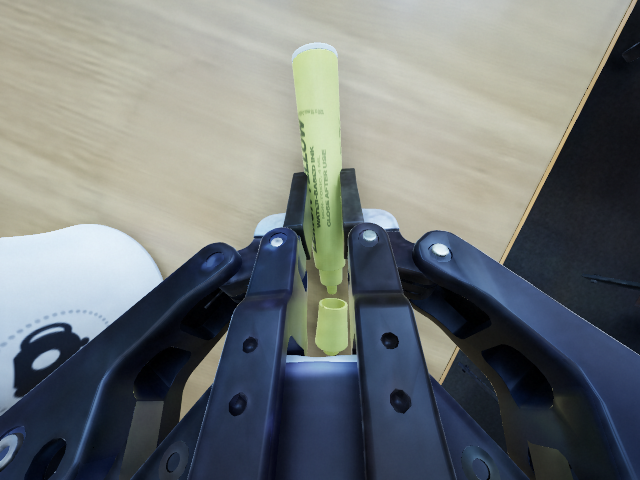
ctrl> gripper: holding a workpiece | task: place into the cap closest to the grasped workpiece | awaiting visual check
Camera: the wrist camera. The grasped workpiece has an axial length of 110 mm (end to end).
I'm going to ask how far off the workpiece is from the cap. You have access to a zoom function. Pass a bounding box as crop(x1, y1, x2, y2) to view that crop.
crop(280, 230, 380, 330)
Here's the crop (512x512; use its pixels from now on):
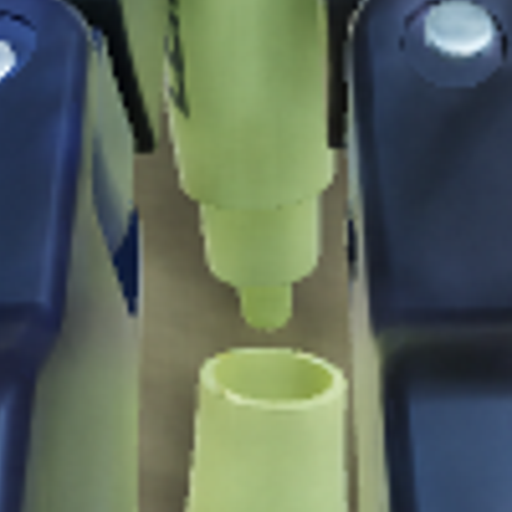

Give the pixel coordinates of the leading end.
[268, 331]

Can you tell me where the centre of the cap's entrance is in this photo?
[272, 375]

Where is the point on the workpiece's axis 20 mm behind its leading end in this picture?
[256, 168]

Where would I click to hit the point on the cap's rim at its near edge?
[271, 401]

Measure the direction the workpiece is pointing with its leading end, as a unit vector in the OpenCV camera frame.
[0.08, 0.95, 0.31]

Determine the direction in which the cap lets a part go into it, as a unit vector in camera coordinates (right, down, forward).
[-0.04, 1.00, 0.09]

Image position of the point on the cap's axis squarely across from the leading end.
[273, 341]

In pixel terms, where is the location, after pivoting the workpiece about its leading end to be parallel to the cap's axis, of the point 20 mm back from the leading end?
[276, 155]

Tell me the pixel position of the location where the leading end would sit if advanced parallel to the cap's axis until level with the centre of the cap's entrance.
[267, 364]

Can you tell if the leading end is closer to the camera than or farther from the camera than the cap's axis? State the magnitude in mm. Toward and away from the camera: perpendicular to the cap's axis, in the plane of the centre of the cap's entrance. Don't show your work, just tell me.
2.9 mm farther

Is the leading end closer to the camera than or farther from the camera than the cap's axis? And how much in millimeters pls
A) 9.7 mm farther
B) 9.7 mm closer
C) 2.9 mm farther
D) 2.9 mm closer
C

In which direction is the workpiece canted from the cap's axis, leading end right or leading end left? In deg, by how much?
5.8° right

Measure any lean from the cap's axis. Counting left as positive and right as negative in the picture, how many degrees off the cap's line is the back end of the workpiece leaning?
5.8°

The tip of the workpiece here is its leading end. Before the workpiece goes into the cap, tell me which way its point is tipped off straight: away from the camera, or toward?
Away

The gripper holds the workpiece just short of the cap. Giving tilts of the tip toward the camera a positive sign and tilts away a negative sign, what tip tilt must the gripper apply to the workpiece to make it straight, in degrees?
+13.4°
